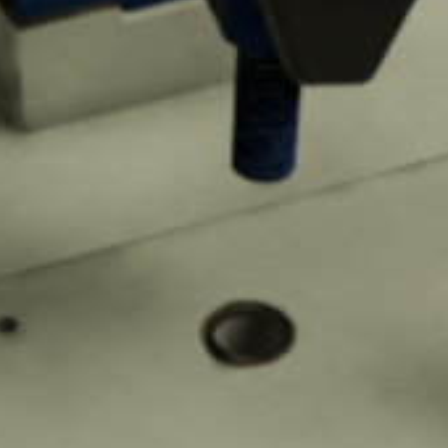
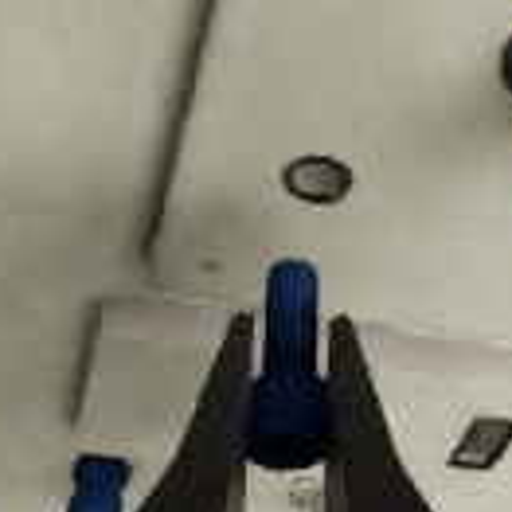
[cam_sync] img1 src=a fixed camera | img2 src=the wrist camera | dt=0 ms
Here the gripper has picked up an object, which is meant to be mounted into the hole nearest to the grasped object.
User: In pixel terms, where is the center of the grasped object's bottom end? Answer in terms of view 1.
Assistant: (262, 166)
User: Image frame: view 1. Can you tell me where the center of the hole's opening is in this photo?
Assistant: (247, 333)
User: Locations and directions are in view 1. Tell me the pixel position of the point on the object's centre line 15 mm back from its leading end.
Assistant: (269, 64)
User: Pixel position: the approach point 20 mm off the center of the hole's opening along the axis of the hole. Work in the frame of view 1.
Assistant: (249, 214)
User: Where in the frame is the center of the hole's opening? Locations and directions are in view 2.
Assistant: (317, 180)
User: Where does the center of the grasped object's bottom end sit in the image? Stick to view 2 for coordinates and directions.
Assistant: (293, 275)
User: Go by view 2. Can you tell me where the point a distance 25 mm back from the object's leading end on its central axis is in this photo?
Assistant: (287, 427)
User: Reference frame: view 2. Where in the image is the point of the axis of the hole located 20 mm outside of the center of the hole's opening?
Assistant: (315, 277)
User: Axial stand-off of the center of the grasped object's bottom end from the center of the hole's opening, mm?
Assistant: 23 mm
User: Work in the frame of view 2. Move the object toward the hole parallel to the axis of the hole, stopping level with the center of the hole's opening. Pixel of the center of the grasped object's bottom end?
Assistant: (297, 161)
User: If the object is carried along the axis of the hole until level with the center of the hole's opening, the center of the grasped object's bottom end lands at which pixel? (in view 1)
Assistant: (259, 304)
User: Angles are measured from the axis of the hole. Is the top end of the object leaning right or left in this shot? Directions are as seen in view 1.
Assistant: Right.
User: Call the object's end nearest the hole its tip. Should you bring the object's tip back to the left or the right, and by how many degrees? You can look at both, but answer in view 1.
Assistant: The right, 2°
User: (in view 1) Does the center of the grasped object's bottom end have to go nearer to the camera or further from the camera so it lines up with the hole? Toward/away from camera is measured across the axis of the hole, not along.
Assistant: nearer
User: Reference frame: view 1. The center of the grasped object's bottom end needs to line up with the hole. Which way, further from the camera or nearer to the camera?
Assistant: nearer
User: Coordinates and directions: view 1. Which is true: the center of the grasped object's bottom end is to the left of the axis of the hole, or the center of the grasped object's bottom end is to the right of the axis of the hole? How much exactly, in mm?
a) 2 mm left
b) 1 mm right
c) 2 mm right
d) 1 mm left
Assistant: c
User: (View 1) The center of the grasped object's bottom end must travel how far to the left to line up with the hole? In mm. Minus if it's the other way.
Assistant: 2
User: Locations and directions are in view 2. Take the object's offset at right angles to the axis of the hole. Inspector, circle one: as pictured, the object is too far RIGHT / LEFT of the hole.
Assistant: Left
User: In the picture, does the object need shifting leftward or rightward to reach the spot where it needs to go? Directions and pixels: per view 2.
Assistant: It needs shifting rightward.
